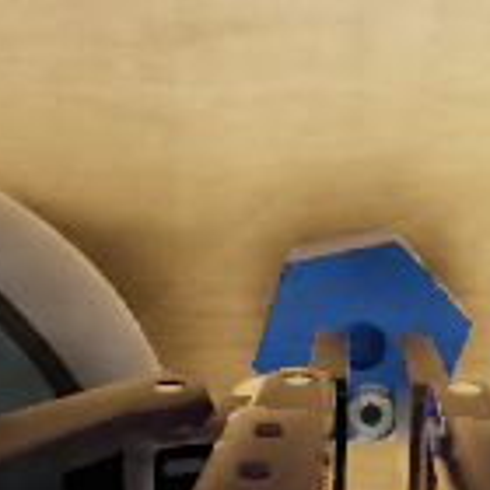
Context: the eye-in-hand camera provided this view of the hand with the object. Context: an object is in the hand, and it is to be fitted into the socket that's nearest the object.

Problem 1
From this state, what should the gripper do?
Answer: Swing the object's back end 14° farther from the camera, pivoting on its leading end. Shift the object 6.4 mm closer to the camera. Then guide it straight in.
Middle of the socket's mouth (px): (361, 346)
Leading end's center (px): (370, 407)
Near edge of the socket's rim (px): (358, 321)
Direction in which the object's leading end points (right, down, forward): [0.03, 0.07, 1.00]
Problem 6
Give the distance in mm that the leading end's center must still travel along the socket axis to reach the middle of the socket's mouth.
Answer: Unclear at this size: about 11 to 29 mm. A closer look would help.
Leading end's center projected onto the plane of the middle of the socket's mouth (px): (365, 369)
